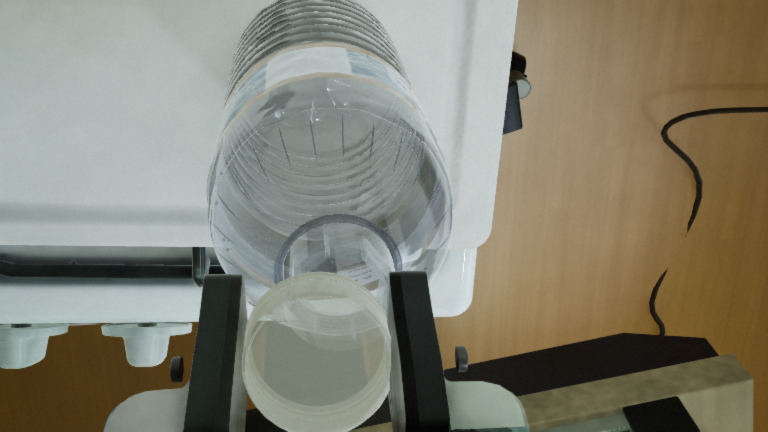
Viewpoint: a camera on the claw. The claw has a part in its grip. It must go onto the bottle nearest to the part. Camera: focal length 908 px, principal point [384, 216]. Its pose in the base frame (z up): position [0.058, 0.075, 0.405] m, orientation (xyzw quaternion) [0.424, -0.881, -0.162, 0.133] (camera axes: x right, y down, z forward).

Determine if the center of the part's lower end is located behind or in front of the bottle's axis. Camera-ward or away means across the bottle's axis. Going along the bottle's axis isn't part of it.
In front
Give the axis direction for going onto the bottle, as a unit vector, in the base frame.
[0.00, 0.00, -1.00]
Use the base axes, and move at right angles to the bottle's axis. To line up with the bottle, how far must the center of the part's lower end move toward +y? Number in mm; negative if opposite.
-3.0
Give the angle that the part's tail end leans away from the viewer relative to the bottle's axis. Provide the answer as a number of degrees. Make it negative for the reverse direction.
-13
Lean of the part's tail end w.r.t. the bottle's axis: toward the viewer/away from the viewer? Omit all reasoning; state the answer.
Toward
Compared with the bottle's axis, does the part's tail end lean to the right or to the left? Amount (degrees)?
0°
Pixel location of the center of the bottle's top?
[341, 297]
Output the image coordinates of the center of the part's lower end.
[318, 343]
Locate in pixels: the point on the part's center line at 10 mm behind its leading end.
[318, 361]
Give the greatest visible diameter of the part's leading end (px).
148 px
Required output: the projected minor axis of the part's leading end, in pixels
140 px
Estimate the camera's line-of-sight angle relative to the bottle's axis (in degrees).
29°
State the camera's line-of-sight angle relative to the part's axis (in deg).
18°
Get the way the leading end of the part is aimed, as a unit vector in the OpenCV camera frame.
[-0.08, -0.17, 0.98]
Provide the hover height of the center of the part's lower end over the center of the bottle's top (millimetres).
21.3 mm
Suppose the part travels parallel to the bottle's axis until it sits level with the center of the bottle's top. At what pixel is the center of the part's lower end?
[315, 289]
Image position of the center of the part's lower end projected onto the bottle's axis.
[347, 351]
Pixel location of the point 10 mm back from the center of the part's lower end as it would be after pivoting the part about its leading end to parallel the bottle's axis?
[319, 373]
